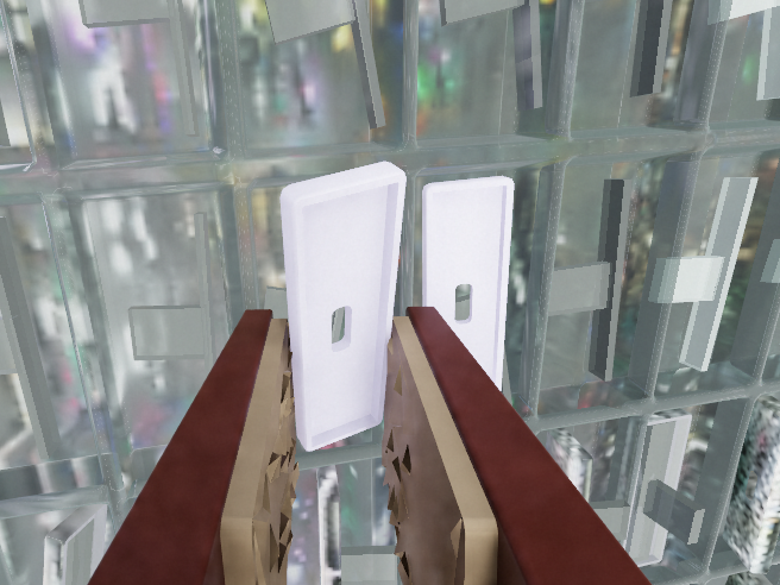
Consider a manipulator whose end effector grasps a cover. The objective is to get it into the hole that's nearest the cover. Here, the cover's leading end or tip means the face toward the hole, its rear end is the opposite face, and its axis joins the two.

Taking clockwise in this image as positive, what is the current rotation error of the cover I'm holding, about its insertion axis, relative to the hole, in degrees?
-7°

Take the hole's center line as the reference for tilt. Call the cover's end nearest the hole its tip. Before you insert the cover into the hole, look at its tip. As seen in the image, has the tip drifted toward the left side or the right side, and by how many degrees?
The left side, 13 degrees

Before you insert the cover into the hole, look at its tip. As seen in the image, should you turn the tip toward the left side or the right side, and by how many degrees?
The right side, 13 degrees

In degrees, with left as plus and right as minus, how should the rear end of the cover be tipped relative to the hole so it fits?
+13°

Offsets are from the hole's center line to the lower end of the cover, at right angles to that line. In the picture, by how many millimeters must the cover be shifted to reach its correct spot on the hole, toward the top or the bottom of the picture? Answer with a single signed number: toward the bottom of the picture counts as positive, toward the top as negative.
+4.3 mm

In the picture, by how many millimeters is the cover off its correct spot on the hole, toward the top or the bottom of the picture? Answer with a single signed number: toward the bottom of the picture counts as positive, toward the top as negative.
-4.3 mm

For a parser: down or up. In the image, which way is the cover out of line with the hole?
up

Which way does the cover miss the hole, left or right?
left

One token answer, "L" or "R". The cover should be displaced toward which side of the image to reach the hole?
R

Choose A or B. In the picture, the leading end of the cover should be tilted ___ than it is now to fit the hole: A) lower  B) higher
A

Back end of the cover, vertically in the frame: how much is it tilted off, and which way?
20°, down

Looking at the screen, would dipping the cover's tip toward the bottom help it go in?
Yes
